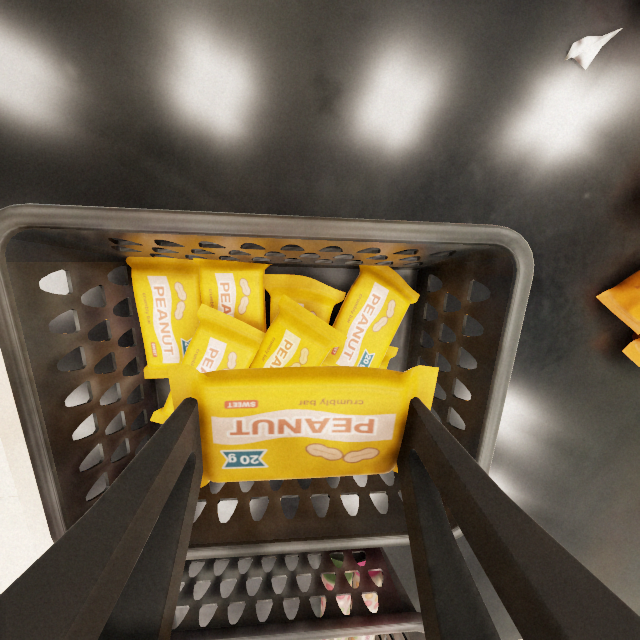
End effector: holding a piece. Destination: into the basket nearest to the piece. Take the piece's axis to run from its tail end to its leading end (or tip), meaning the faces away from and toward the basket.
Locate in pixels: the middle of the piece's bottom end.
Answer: (304,410)
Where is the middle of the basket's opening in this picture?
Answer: (280,413)
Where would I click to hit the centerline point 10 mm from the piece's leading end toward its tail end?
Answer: (306,433)
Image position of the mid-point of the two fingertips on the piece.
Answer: (306,402)
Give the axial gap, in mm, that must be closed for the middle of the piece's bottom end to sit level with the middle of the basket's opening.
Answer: 25.9 mm
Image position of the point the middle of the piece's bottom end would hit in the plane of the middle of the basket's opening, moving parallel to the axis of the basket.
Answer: (302,374)
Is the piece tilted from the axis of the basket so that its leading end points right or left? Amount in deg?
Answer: 1.0° left
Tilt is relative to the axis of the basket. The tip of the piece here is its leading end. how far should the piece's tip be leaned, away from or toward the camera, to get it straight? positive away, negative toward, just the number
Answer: +4.1°
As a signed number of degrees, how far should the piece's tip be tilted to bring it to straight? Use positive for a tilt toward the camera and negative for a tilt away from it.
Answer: -4.1°
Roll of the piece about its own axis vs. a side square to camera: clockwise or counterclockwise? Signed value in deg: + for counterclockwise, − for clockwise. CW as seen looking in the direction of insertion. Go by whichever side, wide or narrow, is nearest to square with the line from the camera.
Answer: -5.0
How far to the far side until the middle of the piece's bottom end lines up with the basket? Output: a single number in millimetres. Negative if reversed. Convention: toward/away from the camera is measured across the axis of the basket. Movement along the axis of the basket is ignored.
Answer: 17.8
